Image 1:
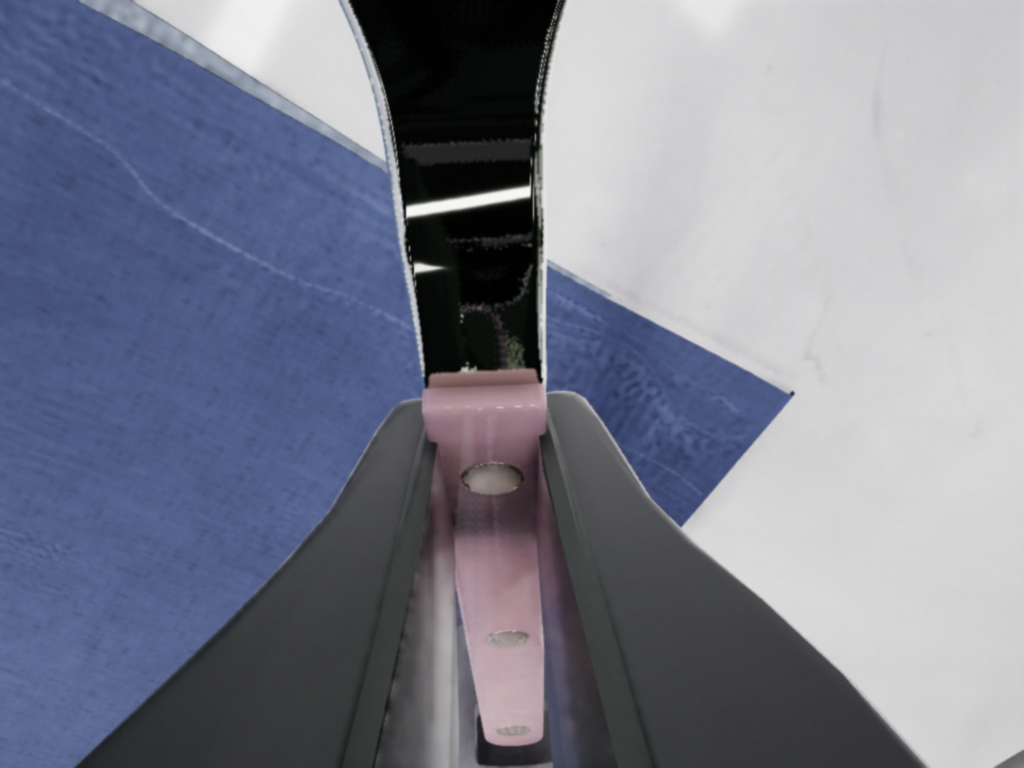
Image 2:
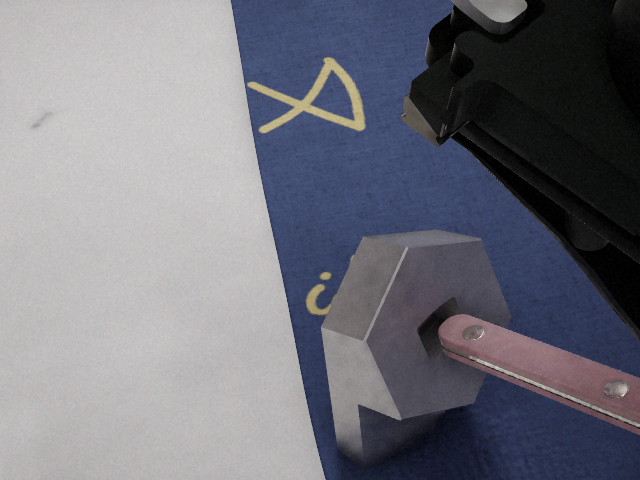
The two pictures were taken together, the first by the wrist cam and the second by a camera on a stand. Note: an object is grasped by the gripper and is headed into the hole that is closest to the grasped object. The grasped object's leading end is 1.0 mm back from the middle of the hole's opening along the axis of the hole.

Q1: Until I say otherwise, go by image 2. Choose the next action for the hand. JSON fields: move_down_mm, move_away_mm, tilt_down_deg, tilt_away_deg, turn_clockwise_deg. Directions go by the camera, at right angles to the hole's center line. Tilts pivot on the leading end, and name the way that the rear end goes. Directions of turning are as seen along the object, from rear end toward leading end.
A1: {"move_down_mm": -0.4, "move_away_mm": -0.7, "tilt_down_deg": -4, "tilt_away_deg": -6, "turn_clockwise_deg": -1}
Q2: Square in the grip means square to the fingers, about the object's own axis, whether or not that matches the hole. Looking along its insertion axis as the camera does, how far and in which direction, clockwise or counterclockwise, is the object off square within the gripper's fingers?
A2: It's 2° clockwise off square in the fingers.
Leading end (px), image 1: (514, 727)
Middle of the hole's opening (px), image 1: (515, 731)
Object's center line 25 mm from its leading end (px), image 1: (510, 686)
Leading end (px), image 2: (446, 330)
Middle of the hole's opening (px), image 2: (442, 328)
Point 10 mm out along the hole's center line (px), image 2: (467, 335)
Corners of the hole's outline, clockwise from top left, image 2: (415, 327), (453, 294), (468, 329), (431, 363)
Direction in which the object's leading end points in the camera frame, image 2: [-0.66, -0.23, 0.72]
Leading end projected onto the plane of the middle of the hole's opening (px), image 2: (443, 330)
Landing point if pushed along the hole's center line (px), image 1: (514, 728)
